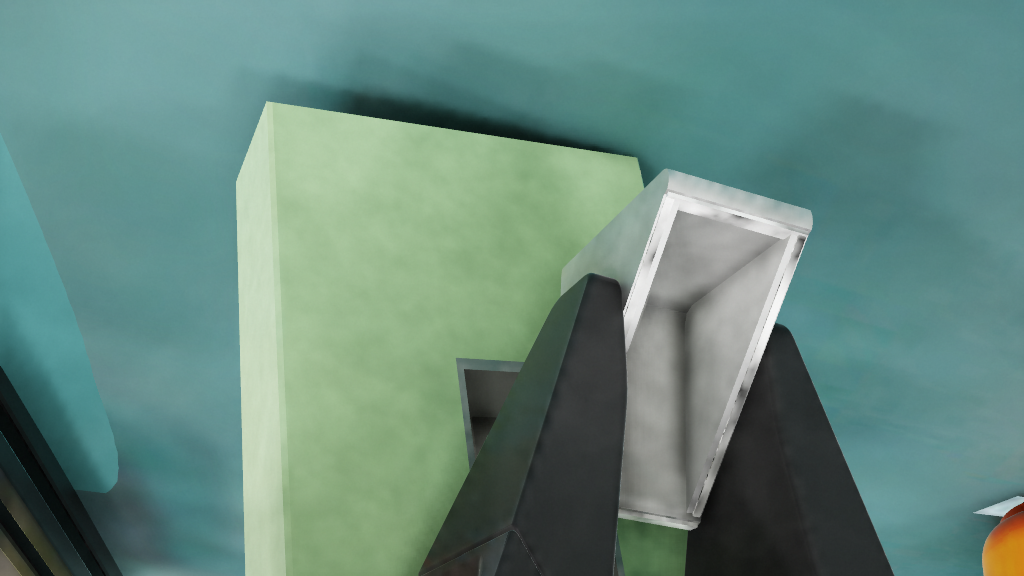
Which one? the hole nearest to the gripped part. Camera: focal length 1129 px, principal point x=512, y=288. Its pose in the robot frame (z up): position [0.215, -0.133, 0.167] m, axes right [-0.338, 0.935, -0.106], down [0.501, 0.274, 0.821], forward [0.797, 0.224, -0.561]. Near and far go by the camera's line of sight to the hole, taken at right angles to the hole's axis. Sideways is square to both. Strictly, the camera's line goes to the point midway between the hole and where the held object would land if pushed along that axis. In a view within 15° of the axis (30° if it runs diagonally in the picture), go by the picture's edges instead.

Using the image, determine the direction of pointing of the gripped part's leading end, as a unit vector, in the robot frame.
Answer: [0.99, -0.06, -0.10]
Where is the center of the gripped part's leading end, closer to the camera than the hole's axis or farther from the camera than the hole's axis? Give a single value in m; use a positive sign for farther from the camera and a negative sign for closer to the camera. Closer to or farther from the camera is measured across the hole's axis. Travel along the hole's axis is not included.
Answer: +0.0020
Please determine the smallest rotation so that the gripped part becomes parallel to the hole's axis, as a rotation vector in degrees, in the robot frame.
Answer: [0, -6, 0]
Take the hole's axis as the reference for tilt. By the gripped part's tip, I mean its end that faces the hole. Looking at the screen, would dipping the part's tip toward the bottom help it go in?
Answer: Yes
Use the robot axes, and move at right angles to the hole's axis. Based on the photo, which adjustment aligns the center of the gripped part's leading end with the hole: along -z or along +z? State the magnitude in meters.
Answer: +z, 0.0022 m
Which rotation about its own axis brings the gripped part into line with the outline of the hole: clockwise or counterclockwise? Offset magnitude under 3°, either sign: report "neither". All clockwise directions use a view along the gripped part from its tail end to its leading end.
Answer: counterclockwise
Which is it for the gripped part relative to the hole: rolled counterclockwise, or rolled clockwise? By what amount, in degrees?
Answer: clockwise, 10°
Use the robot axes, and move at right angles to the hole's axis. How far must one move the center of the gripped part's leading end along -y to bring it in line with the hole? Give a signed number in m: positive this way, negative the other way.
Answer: +0.0005
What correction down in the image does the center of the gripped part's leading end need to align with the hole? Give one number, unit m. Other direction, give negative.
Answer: +0.0010
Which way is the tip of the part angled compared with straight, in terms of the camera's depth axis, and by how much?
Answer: Away from the camera, 5°
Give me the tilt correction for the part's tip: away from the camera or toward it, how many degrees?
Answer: Toward the camera, 5°
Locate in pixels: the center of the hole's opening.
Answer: x=540, y=476
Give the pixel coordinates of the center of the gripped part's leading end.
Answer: x=623, y=396
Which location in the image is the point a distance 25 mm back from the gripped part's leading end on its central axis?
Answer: x=732, y=322
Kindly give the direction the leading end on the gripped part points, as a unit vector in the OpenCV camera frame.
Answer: [-0.38, 0.40, 0.83]
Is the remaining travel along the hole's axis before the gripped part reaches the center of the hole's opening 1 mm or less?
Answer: no
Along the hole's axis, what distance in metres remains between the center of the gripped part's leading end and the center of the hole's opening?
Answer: 0.0232 m
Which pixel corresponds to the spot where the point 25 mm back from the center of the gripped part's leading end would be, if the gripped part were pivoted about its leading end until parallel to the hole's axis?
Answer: x=734, y=302
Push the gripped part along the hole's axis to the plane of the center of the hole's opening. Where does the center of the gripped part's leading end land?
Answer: x=545, y=463
